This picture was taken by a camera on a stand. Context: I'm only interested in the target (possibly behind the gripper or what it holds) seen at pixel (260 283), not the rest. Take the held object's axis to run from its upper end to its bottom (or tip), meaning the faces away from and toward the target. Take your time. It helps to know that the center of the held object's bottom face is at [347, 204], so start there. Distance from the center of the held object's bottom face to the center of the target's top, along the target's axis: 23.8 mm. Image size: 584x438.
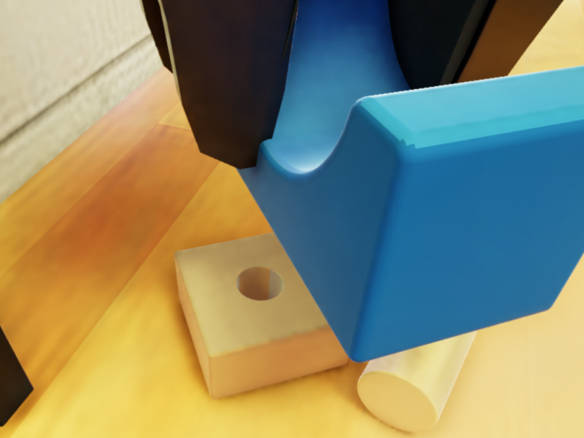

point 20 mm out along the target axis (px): [263, 202]
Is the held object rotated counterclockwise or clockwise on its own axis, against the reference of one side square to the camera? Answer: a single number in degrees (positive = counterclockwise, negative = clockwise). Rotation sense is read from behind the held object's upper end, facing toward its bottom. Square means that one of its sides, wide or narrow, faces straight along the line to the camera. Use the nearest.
32
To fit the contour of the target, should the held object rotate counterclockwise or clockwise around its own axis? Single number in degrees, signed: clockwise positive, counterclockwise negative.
0
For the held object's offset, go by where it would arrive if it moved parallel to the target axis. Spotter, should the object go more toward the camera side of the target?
No
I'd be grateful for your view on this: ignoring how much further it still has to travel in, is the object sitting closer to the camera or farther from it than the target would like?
closer
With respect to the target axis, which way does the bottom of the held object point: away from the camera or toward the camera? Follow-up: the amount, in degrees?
1° toward
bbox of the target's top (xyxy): [171, 224, 360, 359]
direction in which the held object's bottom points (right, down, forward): [-0.02, 0.73, 0.69]
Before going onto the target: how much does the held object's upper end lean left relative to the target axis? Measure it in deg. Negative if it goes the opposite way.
0
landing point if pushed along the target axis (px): [329, 304]
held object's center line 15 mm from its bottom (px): [362, 117]
